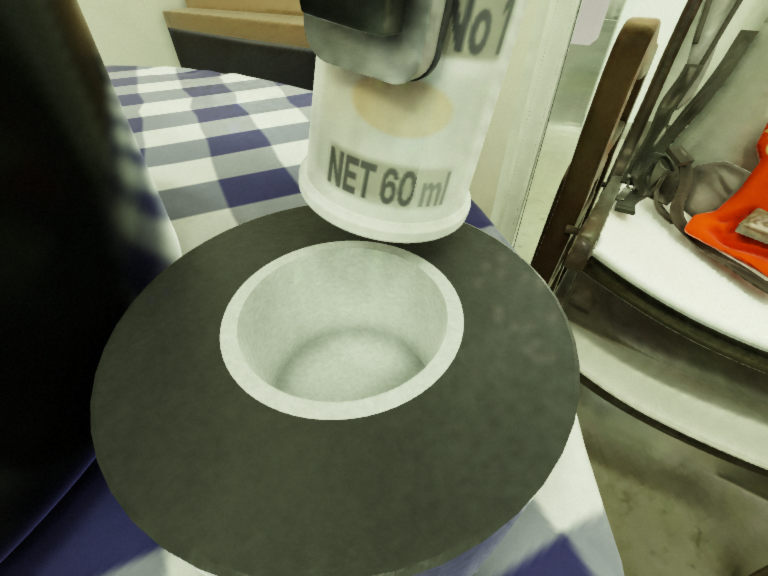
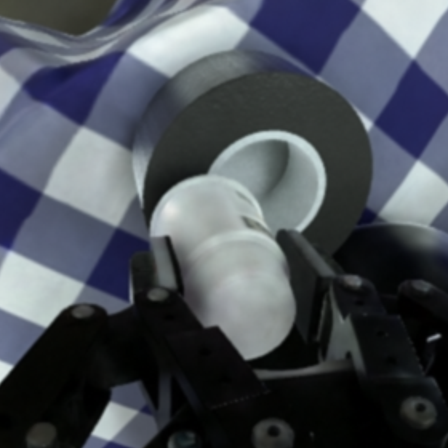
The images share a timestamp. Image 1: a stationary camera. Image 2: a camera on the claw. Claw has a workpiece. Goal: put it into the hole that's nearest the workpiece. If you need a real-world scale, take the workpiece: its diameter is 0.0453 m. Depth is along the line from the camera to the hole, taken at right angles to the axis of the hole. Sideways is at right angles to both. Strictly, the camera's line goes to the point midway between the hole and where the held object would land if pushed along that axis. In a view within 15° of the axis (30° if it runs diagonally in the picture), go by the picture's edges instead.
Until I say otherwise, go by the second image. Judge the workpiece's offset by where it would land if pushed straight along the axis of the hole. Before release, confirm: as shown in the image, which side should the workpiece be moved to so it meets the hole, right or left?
Right
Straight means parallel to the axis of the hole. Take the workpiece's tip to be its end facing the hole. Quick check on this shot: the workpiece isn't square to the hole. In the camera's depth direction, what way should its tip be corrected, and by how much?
Toward the camera, 10°
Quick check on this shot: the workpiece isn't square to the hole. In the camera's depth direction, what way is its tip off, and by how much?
Away from the camera, 10°
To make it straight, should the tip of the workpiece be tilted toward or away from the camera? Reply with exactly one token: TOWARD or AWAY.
TOWARD
